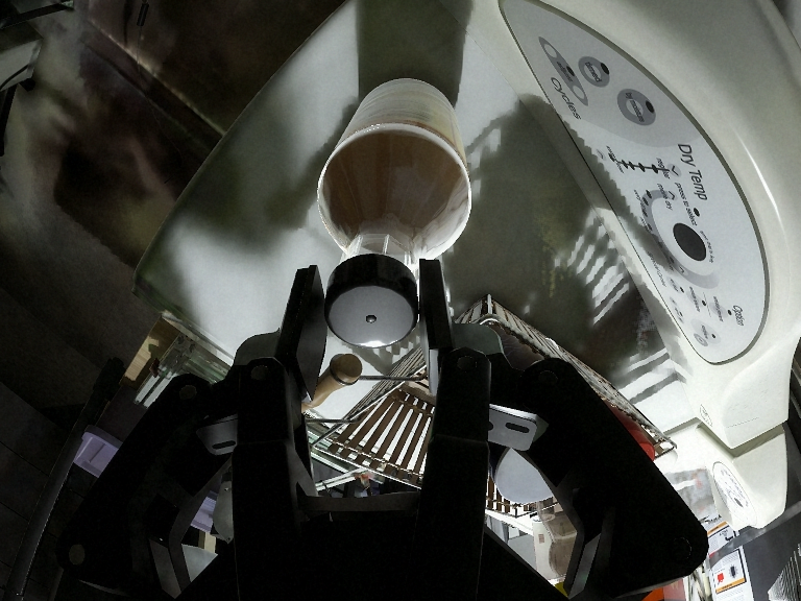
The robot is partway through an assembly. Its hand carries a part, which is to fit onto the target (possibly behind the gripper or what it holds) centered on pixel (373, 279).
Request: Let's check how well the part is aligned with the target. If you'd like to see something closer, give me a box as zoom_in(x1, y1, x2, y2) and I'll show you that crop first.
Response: zoom_in(300, 220, 450, 370)
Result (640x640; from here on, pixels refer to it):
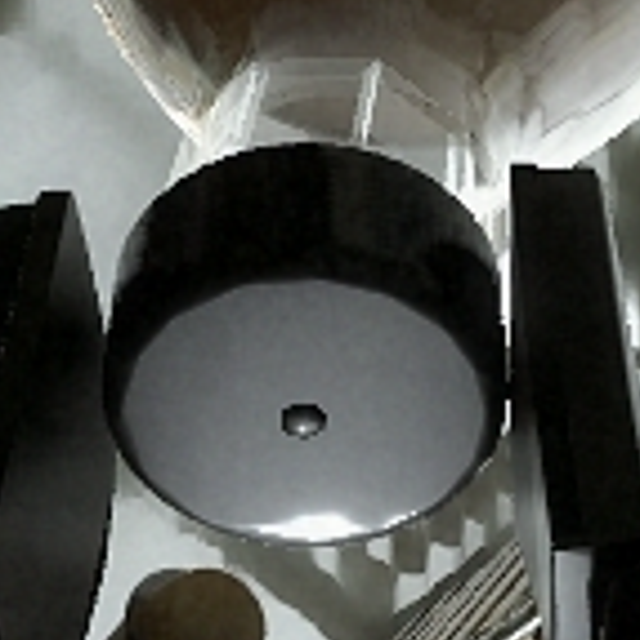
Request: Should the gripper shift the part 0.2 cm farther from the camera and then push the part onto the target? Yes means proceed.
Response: No. That move goes the wrong way. Swing the part's back end 5 degrees left, pivoting on its leading end. Shift the part 0.2 cm closer to the camera. Then push it straight on.
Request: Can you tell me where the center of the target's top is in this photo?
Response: (315,254)
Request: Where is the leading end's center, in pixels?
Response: (308,301)
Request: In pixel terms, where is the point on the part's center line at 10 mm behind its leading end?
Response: (301,389)
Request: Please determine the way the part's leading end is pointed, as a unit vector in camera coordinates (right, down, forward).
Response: [-0.01, -0.66, 0.75]
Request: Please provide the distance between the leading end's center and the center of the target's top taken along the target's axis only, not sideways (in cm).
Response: 0.3
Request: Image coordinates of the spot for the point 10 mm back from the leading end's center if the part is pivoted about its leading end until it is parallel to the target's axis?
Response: (290,389)
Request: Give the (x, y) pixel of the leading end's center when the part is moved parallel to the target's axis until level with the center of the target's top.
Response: (313,275)
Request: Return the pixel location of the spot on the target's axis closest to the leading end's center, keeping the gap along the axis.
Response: (309,280)
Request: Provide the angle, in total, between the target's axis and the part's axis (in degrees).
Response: 5
